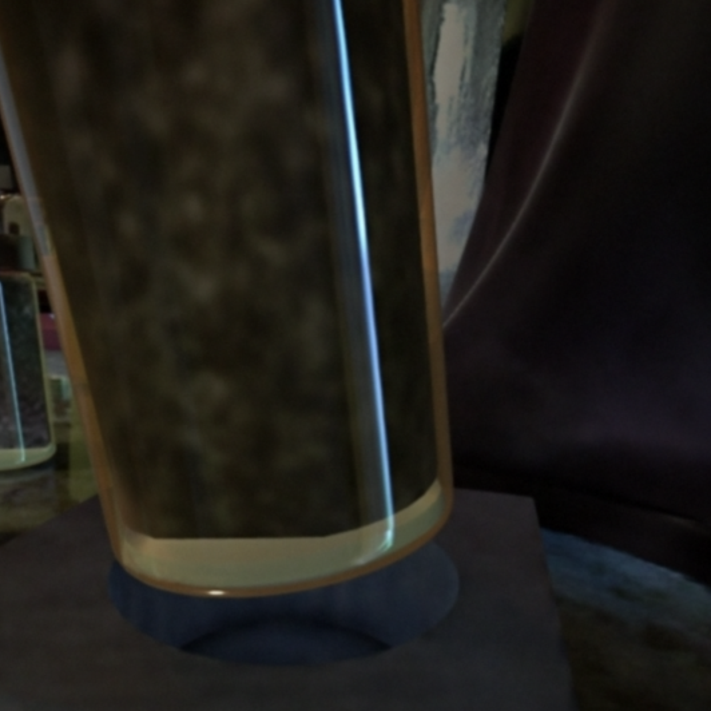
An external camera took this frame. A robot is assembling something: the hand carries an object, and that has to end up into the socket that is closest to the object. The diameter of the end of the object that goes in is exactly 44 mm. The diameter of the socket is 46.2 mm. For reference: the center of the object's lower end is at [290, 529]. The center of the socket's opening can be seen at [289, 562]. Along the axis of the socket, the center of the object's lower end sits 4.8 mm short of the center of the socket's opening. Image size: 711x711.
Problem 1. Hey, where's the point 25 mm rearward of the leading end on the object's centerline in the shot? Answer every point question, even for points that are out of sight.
[260, 339]
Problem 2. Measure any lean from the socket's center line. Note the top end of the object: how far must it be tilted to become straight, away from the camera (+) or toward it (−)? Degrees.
-4°
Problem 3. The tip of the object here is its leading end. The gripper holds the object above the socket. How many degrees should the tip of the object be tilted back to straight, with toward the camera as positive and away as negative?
-4°
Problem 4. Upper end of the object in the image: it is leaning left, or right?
left
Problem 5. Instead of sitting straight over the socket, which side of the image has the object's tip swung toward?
Right
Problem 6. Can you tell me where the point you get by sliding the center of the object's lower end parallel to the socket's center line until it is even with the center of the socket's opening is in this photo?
[289, 561]
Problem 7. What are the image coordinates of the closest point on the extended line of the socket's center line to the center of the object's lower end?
[289, 530]
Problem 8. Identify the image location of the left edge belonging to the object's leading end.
[130, 552]
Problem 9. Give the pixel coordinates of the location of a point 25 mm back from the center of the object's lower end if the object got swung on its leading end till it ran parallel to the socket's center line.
[294, 338]
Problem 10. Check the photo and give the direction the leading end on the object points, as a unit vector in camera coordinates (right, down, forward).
[0.12, 0.95, 0.30]
